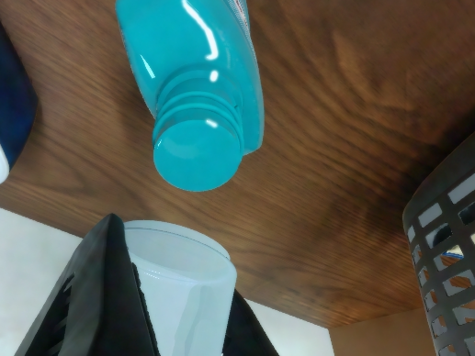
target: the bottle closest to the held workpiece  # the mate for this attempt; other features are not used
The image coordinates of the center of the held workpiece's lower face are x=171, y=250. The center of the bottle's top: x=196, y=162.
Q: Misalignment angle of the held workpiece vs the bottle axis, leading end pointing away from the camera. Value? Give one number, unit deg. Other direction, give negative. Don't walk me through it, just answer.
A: -12
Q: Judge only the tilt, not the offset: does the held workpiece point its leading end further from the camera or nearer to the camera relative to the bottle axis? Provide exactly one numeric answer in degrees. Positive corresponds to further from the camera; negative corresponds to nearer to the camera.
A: -12
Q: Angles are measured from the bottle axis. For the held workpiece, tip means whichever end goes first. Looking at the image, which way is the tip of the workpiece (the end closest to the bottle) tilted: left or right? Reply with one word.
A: right
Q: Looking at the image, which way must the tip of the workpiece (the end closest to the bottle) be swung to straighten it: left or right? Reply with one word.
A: left
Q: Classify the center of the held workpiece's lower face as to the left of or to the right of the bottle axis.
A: Left
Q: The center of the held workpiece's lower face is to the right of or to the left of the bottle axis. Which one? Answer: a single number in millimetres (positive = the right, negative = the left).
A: -4.8
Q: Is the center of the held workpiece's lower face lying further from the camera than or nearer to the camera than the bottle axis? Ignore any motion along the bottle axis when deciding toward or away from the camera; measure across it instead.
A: Further
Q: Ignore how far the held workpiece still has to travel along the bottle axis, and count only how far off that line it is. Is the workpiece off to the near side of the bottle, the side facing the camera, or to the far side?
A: far
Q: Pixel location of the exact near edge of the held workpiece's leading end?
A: x=169, y=222
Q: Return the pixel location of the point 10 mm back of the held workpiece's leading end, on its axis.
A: x=161, y=287
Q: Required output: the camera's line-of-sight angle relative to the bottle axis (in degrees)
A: 39
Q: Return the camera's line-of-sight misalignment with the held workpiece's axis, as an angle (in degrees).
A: 69
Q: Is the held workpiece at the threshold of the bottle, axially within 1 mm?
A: No
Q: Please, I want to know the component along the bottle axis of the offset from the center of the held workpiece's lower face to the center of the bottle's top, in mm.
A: 29.7
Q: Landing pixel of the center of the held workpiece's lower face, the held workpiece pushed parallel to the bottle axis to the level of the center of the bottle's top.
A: x=179, y=172
